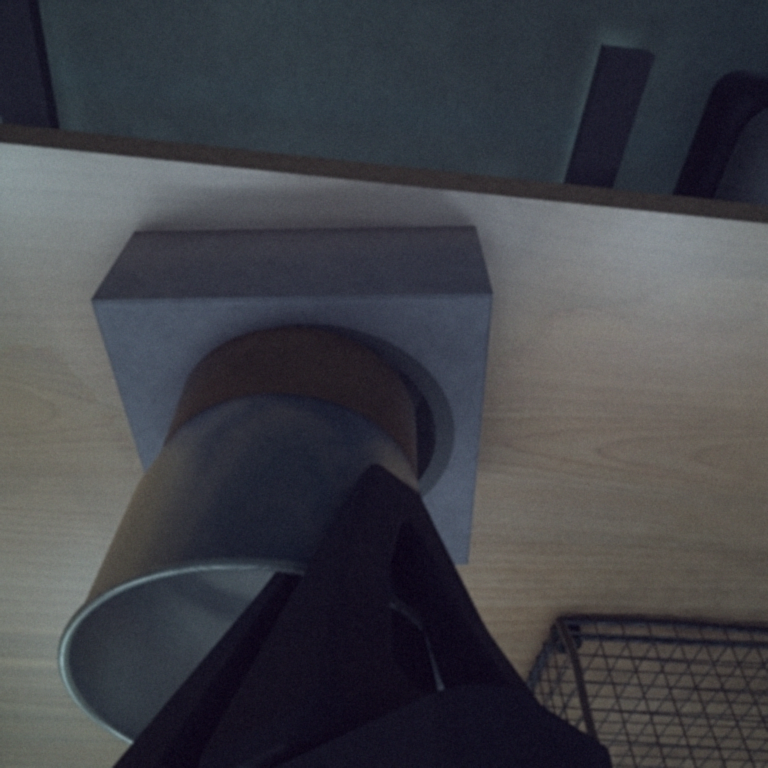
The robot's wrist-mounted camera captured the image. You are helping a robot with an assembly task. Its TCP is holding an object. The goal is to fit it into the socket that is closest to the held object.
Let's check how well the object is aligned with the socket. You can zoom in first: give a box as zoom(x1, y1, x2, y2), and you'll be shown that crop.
zoom(130, 200, 590, 660)
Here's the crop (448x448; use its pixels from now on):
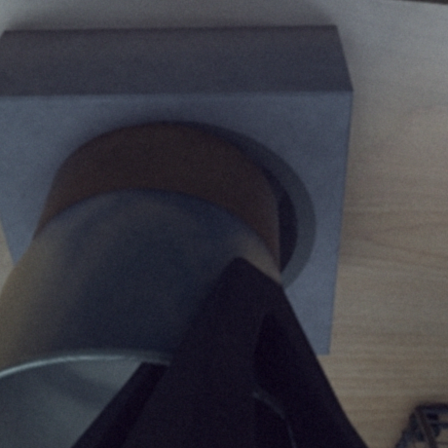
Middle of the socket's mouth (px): (182, 233)
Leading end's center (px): (164, 218)
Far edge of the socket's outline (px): (172, 311)
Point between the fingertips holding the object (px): (243, 282)
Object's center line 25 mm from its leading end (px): (155, 277)
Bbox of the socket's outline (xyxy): [65, 137, 298, 311]
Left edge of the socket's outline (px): (64, 220)
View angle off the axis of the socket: 42 degrees
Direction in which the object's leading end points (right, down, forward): [0.00, -0.60, 0.80]
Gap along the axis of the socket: 1 mm
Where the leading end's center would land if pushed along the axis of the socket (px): (164, 215)
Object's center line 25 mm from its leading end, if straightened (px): (155, 277)
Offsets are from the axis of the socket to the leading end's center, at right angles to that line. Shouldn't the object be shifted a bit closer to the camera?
No
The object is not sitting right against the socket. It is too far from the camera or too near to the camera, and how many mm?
Too near to the camera, by 7 mm.
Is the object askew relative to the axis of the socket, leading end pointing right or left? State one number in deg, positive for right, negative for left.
0
